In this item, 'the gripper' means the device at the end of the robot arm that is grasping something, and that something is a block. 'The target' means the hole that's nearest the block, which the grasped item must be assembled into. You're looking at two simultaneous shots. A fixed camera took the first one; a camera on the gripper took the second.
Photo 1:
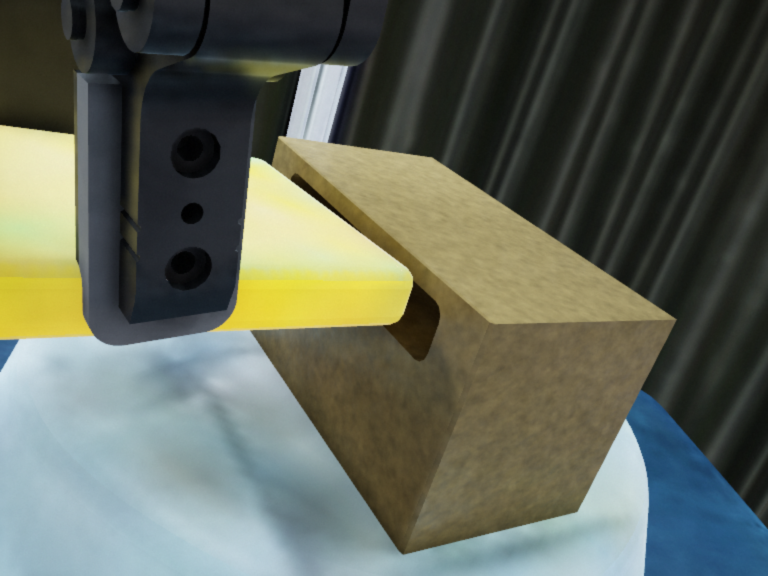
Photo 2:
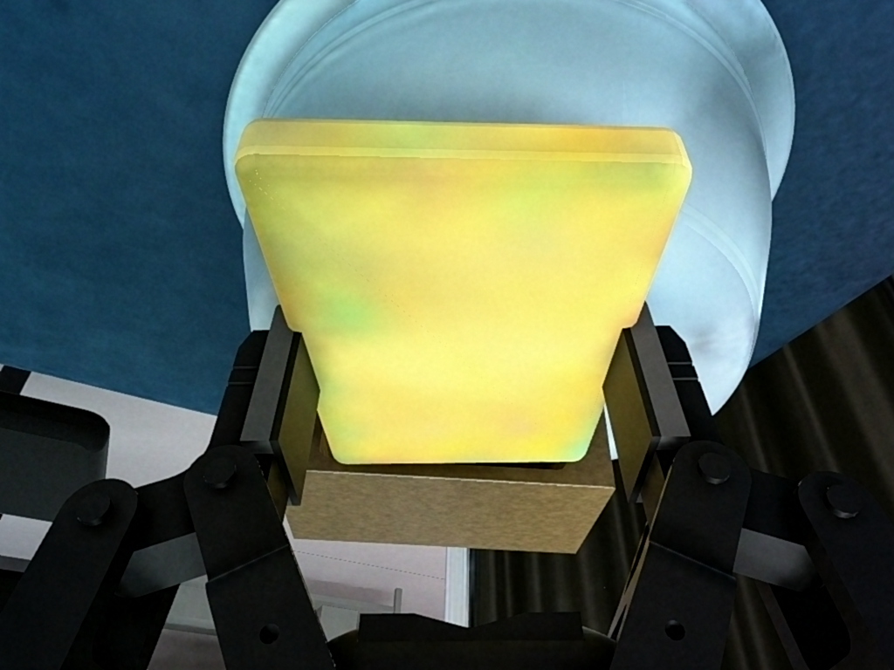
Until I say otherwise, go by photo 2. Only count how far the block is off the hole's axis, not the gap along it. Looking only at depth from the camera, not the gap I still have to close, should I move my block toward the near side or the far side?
Toward the far side.

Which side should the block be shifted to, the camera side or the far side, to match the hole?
The far side, 3 mm.

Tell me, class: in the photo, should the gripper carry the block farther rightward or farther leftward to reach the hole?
It should carry it farther leftward.

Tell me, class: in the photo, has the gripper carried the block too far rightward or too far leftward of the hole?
It has carried it too far rightward.

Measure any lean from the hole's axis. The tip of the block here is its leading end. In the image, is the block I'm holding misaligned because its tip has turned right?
Yes

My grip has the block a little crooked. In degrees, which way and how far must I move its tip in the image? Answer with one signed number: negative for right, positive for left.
3°

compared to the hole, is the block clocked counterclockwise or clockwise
counterclockwise

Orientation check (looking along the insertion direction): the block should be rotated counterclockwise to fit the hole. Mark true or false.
False

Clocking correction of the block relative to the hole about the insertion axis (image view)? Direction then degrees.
CW 2 deg

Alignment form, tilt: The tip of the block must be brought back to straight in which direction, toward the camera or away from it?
The tip must be brought back 2° toward the camera.
